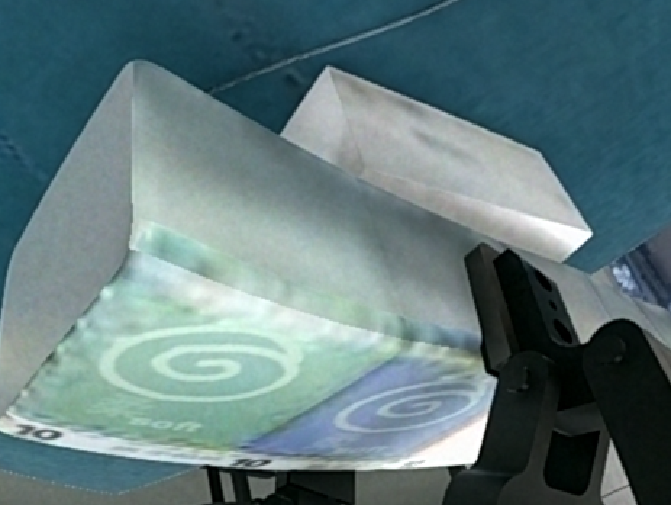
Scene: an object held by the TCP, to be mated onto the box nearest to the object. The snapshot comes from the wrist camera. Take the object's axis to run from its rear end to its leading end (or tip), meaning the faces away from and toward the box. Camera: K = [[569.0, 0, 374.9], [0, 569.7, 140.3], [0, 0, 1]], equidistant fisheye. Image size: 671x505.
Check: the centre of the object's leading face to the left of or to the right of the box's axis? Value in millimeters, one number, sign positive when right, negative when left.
-4.1
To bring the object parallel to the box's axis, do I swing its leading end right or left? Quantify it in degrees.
0.5° left
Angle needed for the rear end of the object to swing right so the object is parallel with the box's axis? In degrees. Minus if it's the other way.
0.5
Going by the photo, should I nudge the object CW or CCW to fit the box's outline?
Nudge it 8.6° CCW.
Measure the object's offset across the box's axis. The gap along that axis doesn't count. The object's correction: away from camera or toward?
Away from the camera.
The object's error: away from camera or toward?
Toward the camera.
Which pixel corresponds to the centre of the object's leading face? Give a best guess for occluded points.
(462, 306)
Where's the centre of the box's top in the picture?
(453, 259)
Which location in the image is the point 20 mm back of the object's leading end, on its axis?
(483, 356)
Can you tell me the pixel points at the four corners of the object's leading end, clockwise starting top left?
(128, 44), (664, 304), (558, 377), (7, 263)
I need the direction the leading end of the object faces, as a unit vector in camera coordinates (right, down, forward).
[-0.26, -0.66, 0.70]
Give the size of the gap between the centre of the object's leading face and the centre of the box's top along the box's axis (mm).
26.6
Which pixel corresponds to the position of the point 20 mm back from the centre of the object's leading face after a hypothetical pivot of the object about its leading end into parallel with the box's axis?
(484, 355)
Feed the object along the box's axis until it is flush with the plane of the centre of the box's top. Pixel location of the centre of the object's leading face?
(437, 247)
